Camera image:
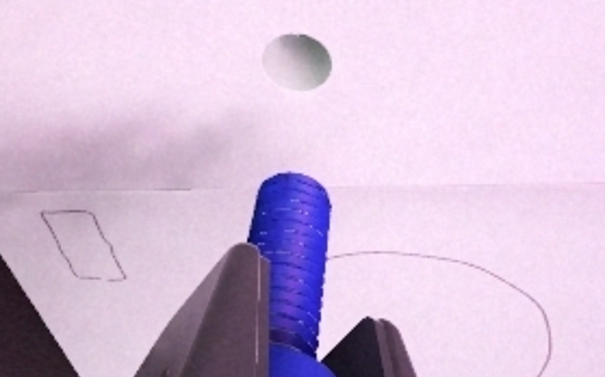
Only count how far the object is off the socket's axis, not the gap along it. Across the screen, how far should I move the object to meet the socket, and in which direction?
2.6 mm to the left

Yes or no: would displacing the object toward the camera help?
Yes
